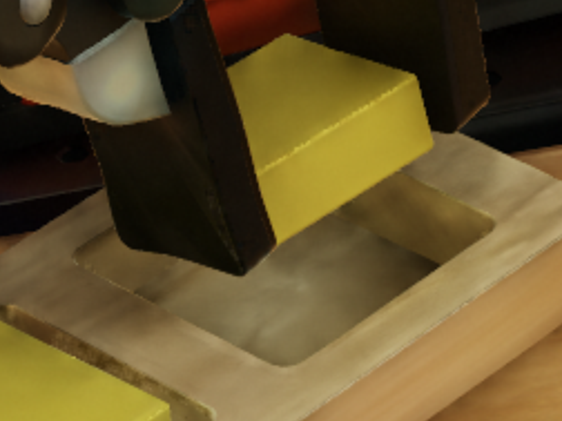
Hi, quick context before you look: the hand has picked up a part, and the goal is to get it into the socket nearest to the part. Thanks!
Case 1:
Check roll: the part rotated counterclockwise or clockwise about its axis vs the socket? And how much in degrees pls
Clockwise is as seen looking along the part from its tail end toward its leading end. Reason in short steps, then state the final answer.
Across its leading end, its midline runs from x=179, y=243 to x=371, y=125
Matched to the socket, that would run from x=186, y=245 to x=364, y=123
So it's rolled about 5° clockwise
Answer: Clockwise, 5 degrees
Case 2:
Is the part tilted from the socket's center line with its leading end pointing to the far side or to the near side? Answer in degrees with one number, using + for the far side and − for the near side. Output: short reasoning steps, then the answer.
Leading end at x=276, y=183
10 mm back along its center line: x=257, y=113
If it were straight, that would be at x=270, y=116
The difference has a component of 5.6 px to the far side
At about 4.48 px/mm, that's 5.6 / 4.48 = 1.2 mm
Its tail end leans asin(1.2 / 10) = 7° that way, so its leading end points to the near side
Answer: -7
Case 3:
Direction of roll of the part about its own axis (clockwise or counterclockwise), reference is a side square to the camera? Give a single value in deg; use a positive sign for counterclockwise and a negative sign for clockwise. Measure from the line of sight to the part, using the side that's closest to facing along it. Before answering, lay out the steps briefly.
Across its leading end, its midline runs from x=179, y=243 to x=371, y=125
Square to the camera, that would run from x=150, y=217 to x=402, y=149
So it's rolled about 34° counterclockwise
Answer: 34
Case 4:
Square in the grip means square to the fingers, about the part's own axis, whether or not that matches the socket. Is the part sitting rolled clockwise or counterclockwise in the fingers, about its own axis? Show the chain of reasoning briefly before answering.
Across its leading end, its midline runs from x=179, y=243 to x=371, y=125
Square in the fingers, that would run from x=185, y=245 to x=365, y=123
So it's rolled about 4° clockwise
Answer: Clockwise
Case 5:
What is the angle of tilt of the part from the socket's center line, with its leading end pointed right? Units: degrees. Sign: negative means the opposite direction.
9
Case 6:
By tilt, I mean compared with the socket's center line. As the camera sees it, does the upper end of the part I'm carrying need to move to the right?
Yes
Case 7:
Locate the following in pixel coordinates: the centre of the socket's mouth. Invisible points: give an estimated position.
x=284, y=241
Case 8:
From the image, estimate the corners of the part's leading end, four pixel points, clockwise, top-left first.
x=114, y=220, x=304, y=104, x=440, y=146, x=246, y=267
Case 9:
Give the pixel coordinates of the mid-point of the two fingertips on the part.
x=304, y=186
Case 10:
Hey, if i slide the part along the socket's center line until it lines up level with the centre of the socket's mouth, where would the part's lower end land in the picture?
x=281, y=241
